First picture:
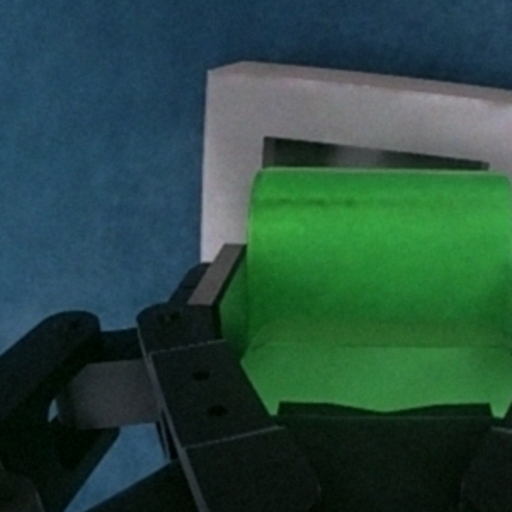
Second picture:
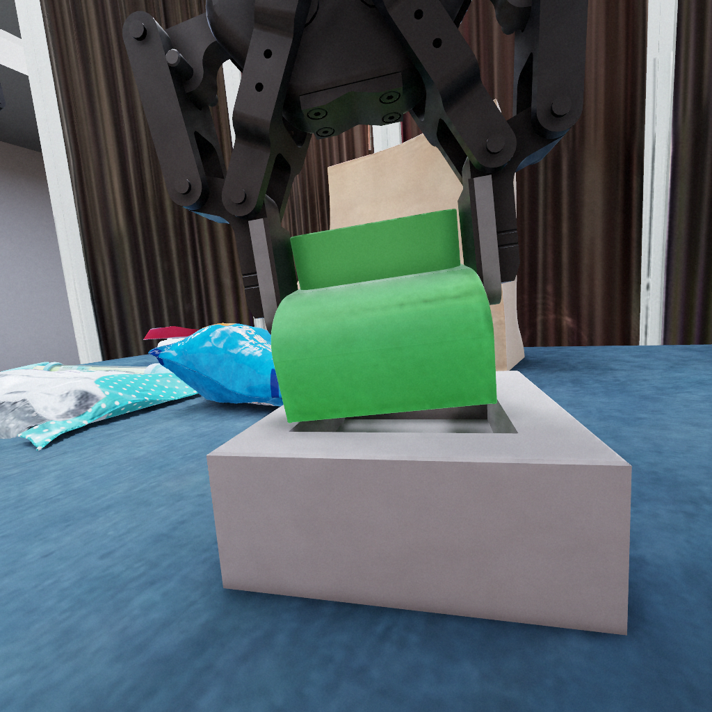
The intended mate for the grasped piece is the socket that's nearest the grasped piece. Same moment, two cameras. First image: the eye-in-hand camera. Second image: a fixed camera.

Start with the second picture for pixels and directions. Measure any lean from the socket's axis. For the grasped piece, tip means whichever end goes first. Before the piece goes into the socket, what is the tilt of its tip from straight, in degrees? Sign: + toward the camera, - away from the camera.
-11°
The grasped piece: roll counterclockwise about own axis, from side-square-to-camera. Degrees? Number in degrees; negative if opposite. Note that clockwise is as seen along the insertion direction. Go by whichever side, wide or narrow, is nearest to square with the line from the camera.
-4
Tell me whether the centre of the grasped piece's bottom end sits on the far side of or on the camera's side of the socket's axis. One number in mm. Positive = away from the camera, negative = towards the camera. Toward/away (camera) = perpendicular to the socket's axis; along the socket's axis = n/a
3
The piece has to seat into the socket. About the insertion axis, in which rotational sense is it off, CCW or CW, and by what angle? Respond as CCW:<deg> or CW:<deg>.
CCW:5
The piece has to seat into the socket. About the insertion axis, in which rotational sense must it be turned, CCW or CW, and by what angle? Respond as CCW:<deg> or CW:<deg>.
CW:5
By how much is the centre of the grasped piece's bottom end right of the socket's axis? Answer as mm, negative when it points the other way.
-5
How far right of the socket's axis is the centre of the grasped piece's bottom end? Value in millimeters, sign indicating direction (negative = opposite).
-5
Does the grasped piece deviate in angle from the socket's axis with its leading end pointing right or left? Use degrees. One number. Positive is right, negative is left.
4
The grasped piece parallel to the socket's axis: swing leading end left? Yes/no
yes
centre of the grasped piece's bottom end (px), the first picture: (379, 279)
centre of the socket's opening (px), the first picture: (364, 255)
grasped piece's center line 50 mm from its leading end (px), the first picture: (382, 331)
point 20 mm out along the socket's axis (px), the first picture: (358, 282)
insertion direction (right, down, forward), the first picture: [0.05, -0.27, 0.96]
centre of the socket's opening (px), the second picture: (405, 402)
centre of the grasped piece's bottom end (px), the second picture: (390, 375)
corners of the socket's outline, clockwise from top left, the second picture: (288, 431), (342, 385), (486, 382), (518, 433)
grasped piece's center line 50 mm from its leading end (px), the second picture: (370, 237)
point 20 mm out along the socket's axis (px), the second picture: (402, 348)
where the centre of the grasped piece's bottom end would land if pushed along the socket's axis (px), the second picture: (391, 400)
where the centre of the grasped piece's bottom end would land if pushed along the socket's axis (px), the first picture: (381, 266)
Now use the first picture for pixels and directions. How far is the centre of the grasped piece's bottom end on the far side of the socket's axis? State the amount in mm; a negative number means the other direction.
2
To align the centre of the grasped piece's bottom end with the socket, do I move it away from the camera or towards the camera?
towards
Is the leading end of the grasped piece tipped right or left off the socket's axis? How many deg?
left, 2 degrees
